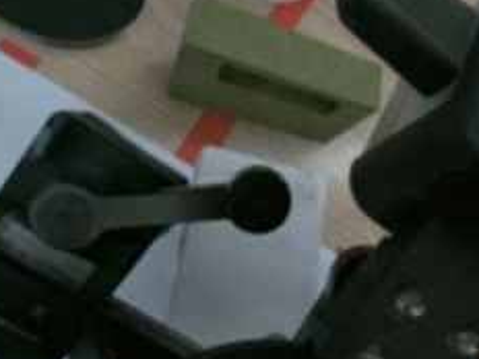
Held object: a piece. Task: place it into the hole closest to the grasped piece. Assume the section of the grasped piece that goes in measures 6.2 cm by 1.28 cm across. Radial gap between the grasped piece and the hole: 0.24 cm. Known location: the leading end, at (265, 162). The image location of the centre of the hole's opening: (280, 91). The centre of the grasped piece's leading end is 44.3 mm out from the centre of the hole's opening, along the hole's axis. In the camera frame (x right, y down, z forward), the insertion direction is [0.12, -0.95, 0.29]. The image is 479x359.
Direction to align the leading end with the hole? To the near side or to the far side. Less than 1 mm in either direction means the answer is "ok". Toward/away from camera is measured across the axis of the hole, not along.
far side
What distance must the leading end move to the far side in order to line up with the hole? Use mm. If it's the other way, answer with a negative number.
10.9
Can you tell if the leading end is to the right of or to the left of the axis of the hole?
left
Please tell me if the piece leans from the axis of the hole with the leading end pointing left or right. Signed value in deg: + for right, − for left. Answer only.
0
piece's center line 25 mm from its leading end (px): (258, 213)
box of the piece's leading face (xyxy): [199, 141, 328, 180]
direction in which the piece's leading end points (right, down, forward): [0.11, -0.95, 0.29]
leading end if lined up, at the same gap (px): (268, 170)
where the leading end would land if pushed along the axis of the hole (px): (278, 80)
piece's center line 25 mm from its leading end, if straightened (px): (257, 213)
